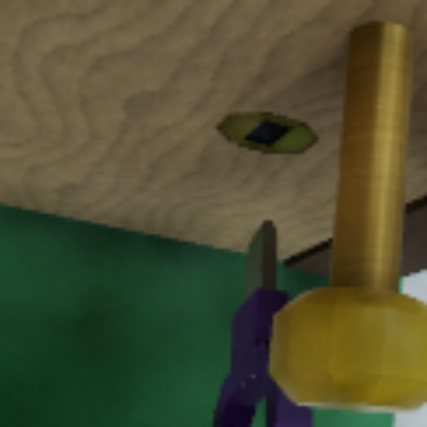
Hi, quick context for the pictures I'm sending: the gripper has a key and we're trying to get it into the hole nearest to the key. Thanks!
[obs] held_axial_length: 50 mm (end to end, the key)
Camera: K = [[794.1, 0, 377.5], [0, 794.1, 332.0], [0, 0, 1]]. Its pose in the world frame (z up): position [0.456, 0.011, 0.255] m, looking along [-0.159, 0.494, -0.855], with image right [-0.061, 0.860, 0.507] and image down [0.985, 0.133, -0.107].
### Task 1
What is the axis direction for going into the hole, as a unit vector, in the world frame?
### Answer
[-1.00, 0.01, 0.02]

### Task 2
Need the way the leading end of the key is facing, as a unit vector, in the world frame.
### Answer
[-0.97, 0.03, -0.22]

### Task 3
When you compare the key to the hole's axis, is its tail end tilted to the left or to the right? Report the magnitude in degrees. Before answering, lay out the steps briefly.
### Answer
Leading end at [262, 228]
30 mm back along its center line: [258, 383]
If it were straight, that would be at [245, 390]
The difference has a component of 11.6 px to the right
At about 5.78 px/mm, that's 11.6 / 5.78 = 2.0 mm
Its tail end leans asin(2.0 / 30) = 4° that way, so its leading end points to the left
Final answer: Right, 4°

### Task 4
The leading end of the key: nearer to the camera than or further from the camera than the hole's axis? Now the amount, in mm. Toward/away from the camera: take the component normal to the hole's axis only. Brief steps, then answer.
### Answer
Leading end at [262, 228], hole at [267, 133]
Gap along the axis ≈ 21.2 mm
Pushed straight in, it lands at [273, 119]
Its miss has a component of 14.4 px nearer to the camera
Scale that way ≈ 2.03 px/mm
Offset = 14.4 / 2.03 = 7.1 mm
Final answer: Nearer, 7.1 mm

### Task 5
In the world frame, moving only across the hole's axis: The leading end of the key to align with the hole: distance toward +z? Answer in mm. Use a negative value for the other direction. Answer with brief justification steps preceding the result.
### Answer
Move to the right ≈ -0.9 mm, along [0.02, 0.94, 0.35]
Move further from the camera ≈ 7.1 mm, along [-0.01, 0.35, -0.94]
z: -0.9 × 0.35 + 7.1 × -0.94 = -7.0 mm
Final answer: -7.0

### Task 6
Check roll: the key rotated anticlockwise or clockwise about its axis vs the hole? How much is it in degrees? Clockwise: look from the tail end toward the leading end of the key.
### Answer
Can't tell exactly from this view: somewhere between 2° clockwise and 32° anticlockwise. I'd look again from closer, or from another side.

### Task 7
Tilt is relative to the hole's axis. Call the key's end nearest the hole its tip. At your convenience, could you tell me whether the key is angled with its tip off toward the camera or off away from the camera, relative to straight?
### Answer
Away

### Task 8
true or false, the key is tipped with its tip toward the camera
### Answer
false

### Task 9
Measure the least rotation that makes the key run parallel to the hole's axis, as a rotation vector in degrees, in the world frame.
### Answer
[0, 14, 1]
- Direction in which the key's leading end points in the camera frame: [-0.03, -0.93, 0.36]
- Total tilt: 14°
